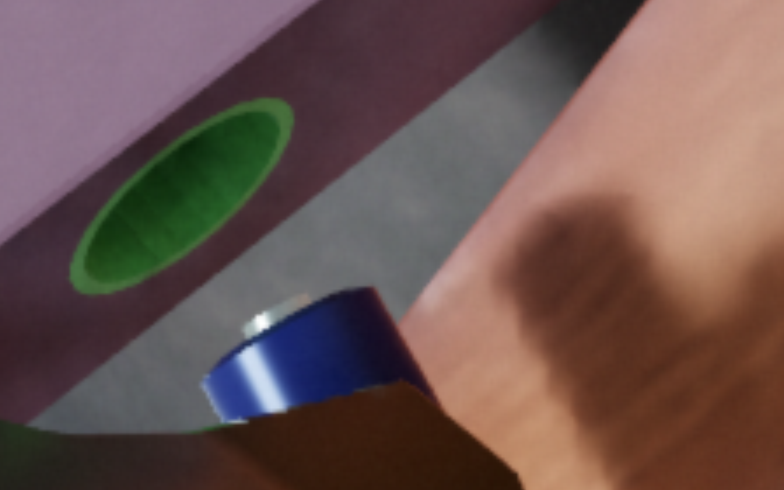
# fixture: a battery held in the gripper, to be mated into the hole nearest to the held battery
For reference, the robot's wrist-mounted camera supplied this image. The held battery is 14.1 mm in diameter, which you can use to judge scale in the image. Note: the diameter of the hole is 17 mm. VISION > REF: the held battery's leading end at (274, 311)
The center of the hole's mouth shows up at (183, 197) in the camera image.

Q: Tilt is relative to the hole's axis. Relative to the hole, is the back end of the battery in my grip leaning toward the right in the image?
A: No

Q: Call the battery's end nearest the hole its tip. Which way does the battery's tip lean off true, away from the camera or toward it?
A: Toward

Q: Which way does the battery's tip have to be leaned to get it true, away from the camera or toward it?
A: Away

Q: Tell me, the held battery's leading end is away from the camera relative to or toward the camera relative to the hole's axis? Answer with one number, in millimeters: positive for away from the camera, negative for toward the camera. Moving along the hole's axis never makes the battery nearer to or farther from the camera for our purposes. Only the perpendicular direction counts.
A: 8.8

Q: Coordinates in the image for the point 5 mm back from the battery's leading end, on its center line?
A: (308, 371)

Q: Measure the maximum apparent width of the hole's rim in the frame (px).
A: 247 px

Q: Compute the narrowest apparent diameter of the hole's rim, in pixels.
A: 84 px

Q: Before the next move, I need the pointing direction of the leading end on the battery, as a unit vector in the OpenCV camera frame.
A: [-0.50, -0.86, 0.09]

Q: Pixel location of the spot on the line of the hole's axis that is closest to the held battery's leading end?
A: (254, 279)

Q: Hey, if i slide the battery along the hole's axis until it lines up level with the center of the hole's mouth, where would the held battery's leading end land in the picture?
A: (206, 233)
